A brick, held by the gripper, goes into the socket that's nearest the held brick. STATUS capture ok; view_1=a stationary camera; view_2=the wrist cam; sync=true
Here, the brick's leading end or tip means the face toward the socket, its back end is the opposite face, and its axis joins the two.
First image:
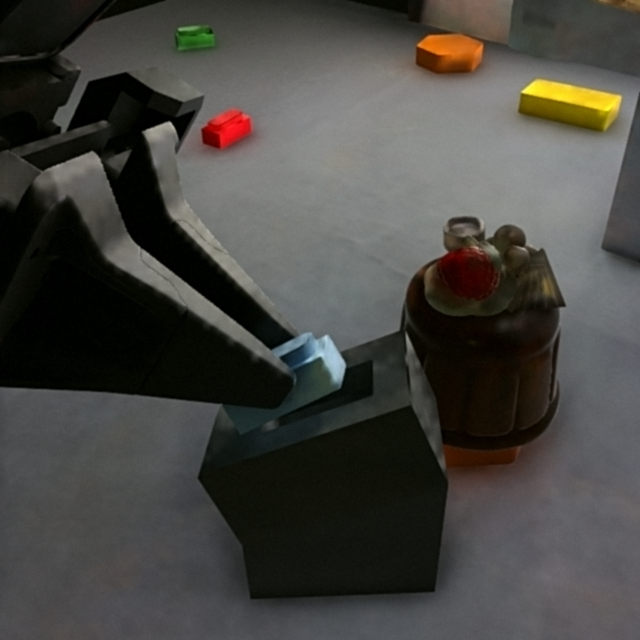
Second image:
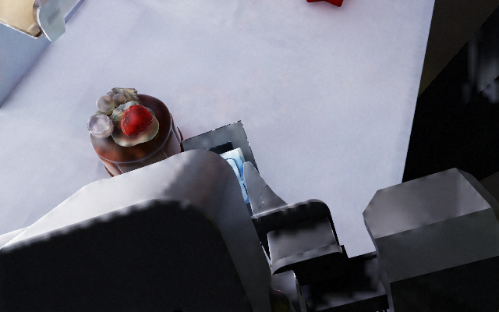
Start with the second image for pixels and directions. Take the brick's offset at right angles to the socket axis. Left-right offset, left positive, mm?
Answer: -7 mm

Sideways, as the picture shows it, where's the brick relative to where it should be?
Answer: Too far right

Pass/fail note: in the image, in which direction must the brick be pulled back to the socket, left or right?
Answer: Left

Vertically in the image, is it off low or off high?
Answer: Low

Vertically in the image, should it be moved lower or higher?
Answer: Higher

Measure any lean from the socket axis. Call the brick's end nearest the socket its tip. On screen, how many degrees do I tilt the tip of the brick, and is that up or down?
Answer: 9°, down

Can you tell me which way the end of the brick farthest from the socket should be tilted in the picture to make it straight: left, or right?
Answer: Right

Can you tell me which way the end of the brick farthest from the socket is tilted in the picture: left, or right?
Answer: Left
